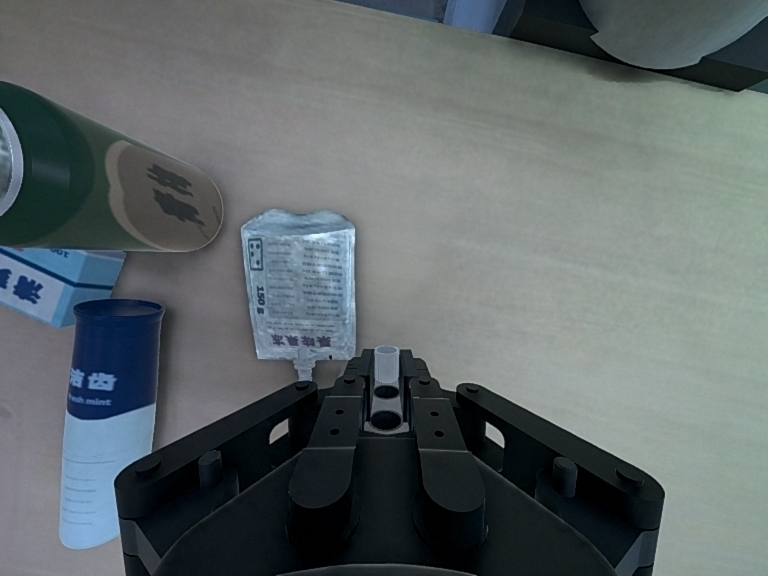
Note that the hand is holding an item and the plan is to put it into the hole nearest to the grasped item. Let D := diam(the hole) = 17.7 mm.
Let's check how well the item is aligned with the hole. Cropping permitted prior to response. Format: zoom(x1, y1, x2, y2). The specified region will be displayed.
zoom(300, 330, 420, 450)
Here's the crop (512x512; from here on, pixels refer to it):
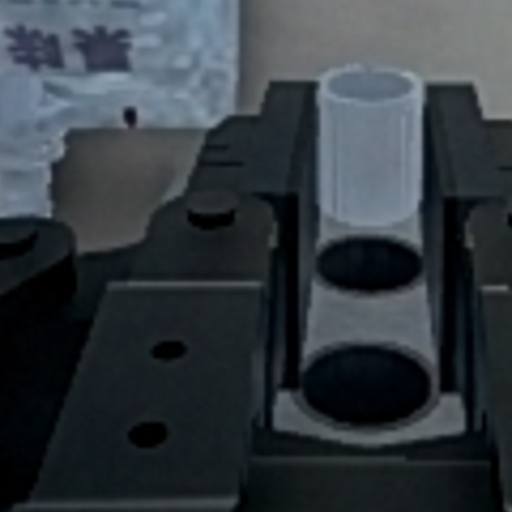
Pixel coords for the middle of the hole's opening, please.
(366, 383)
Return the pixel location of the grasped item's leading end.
(368, 207)
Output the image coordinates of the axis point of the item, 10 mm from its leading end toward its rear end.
(369, 135)
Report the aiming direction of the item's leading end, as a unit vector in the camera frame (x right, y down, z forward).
[-0.01, 0.99, 0.12]
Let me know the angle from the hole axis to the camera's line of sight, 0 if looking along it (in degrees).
57
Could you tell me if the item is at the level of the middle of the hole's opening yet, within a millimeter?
No
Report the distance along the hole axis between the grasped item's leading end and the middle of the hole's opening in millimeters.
22.9 mm
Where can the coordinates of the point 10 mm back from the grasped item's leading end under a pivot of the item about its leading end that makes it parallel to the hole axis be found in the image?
(369, 135)
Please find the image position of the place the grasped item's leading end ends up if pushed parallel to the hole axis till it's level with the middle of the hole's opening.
(366, 367)
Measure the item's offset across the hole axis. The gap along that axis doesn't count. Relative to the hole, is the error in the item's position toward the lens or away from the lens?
Away from the lens
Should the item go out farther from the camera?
No
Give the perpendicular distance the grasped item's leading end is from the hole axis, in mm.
3.7
